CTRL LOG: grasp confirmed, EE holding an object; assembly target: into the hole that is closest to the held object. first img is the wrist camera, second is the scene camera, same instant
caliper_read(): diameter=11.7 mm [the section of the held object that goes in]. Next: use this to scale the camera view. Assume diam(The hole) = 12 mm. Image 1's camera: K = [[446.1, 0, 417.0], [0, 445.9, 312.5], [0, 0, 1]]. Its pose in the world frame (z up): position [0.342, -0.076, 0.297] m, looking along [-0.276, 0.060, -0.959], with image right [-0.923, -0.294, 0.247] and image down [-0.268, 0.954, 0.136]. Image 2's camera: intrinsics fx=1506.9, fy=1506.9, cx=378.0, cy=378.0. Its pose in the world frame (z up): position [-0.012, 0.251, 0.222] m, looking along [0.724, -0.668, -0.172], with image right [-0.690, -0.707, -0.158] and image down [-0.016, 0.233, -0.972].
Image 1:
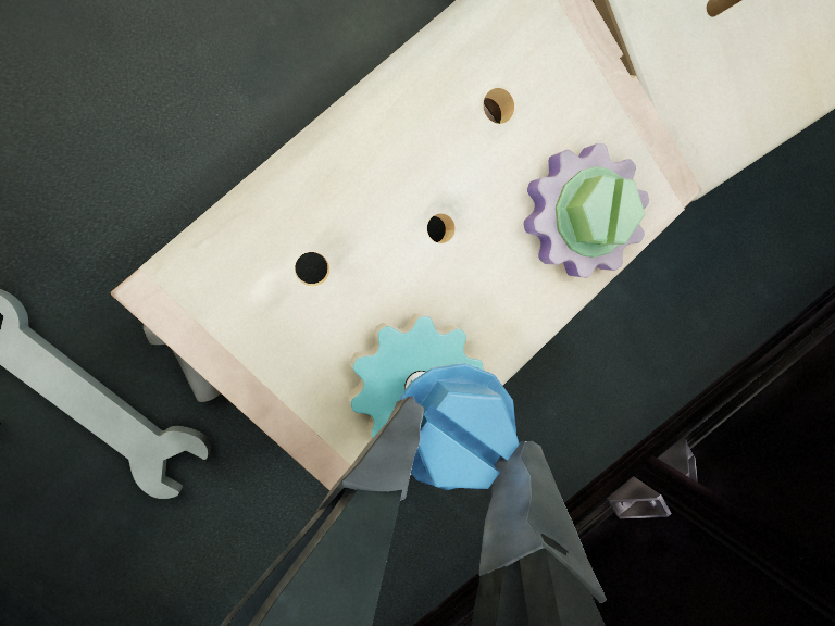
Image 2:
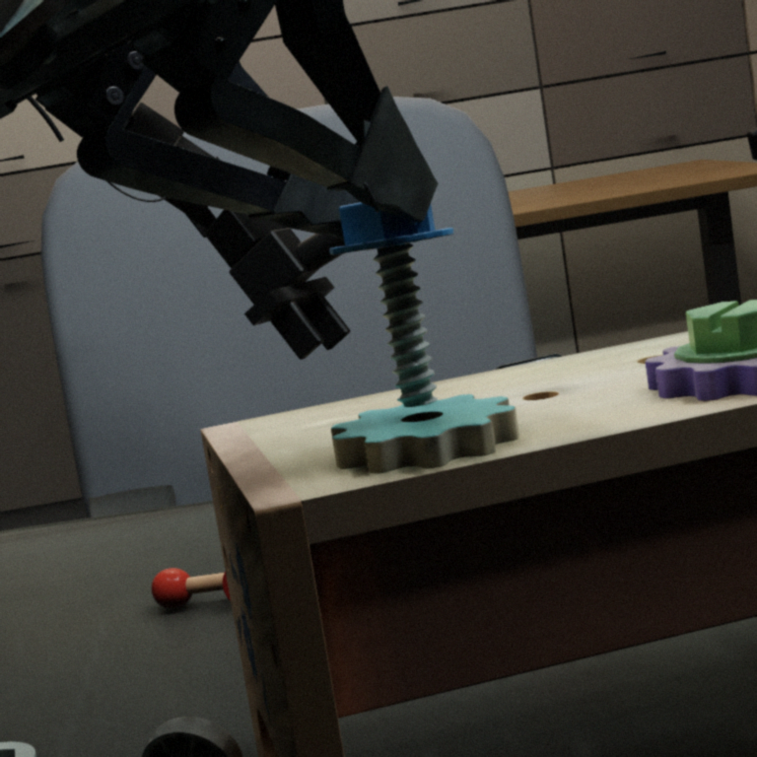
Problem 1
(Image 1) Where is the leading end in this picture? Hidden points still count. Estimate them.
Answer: (419, 384)

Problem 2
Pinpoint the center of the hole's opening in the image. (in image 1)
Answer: (420, 385)

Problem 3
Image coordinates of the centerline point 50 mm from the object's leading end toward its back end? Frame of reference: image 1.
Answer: (459, 428)

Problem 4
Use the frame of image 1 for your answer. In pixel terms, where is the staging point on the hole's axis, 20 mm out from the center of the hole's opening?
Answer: (434, 403)

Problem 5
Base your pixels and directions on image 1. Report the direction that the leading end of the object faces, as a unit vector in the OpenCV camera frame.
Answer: [-0.20, -0.07, 0.98]

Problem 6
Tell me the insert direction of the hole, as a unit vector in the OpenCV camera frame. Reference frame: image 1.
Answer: [-0.25, -0.14, 0.96]

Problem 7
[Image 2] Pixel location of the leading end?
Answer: (419, 404)

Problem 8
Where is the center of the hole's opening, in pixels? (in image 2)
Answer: (421, 416)

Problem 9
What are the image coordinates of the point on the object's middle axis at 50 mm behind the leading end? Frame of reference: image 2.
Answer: (390, 229)

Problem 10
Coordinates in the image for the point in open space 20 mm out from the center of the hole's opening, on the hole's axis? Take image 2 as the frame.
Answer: (411, 347)

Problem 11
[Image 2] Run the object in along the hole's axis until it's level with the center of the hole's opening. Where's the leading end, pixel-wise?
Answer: (421, 415)

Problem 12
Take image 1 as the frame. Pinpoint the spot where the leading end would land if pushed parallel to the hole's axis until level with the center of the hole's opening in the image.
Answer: (417, 382)

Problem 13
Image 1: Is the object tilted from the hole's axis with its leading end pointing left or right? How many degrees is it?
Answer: Right, 3°

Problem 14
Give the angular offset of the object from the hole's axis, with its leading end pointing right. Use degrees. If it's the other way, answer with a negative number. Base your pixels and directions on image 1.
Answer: 3

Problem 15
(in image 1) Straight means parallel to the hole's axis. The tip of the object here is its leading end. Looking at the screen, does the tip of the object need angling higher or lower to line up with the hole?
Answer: Higher

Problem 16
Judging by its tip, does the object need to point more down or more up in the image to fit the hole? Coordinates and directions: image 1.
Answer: up

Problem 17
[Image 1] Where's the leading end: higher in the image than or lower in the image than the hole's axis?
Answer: Higher
